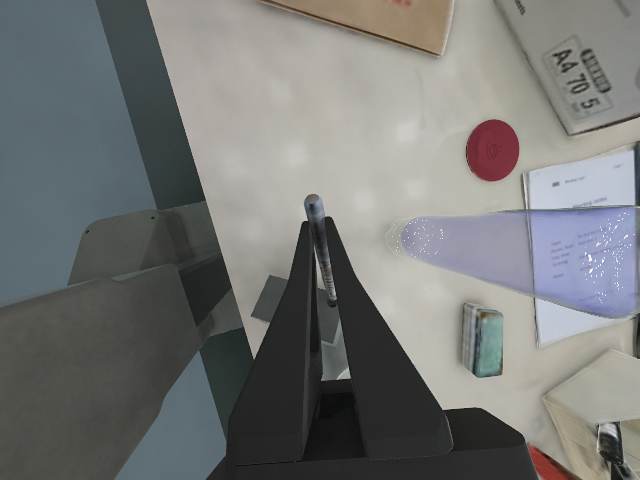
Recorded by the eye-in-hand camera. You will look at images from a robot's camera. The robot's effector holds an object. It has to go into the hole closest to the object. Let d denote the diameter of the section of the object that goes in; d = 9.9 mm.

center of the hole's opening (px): (332, 302)
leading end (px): (333, 296)
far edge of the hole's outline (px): (330, 296)
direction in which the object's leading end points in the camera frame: [0.12, 0.56, 0.82]
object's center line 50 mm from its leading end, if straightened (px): (327, 277)
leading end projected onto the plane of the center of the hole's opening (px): (333, 299)
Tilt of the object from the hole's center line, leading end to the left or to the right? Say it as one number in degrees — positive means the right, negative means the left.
-1
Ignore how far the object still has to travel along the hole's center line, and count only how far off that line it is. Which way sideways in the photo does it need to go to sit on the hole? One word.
left
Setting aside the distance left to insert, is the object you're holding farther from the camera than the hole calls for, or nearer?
Farther
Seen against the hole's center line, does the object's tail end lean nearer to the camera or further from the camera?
further
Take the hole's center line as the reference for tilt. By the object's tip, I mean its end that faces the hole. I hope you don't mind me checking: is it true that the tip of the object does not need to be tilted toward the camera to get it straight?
Yes
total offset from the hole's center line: 3 mm
